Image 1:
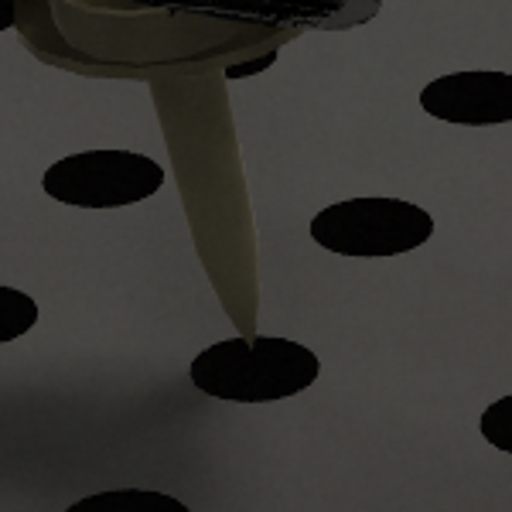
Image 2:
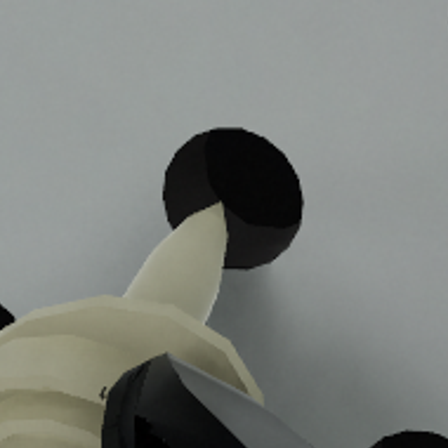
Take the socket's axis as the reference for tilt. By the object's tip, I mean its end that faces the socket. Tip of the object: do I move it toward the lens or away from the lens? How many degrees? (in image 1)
Toward the lens, 7°
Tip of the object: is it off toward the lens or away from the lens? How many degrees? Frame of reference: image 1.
Away from the lens, 7°
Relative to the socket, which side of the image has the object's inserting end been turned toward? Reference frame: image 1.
Right
